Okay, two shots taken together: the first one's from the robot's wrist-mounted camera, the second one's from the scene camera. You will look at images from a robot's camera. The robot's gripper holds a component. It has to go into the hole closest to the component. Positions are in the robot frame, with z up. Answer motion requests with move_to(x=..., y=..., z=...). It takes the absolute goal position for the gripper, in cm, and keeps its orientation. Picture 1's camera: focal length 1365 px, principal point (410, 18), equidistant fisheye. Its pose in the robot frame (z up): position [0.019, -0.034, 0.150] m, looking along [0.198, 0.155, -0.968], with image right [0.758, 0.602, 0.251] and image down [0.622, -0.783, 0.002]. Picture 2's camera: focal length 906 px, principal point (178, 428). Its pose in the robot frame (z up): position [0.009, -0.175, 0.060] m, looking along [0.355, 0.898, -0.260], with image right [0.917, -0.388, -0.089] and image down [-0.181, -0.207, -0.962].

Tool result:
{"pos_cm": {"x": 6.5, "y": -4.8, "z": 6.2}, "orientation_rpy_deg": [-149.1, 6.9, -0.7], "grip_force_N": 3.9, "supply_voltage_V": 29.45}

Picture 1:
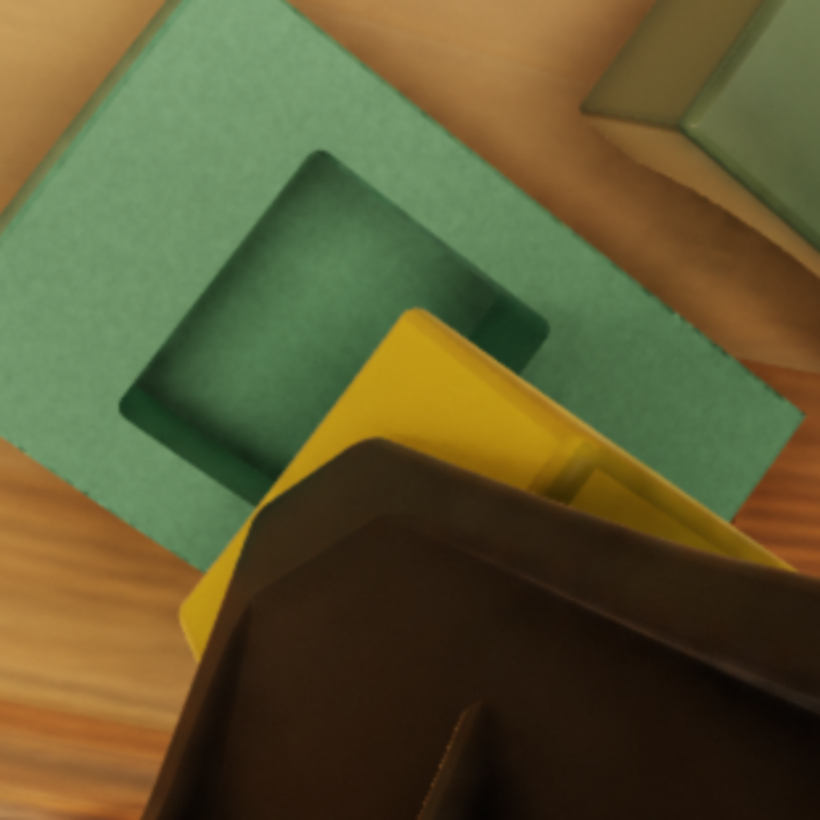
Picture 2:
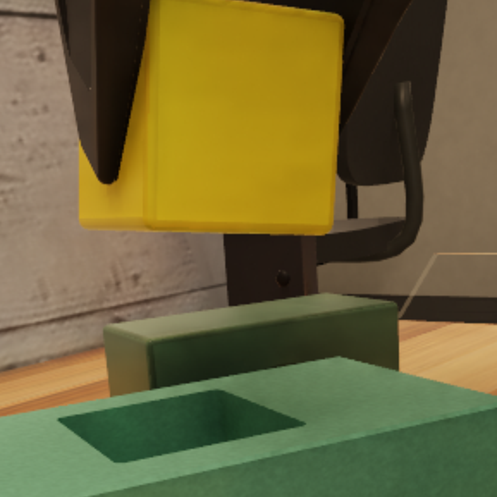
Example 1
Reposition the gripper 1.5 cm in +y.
move_to(x=6.5, y=-3.3, z=6.2)
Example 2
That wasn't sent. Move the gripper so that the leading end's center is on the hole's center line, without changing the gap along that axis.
move_to(x=6.0, y=-4.3, z=6.2)
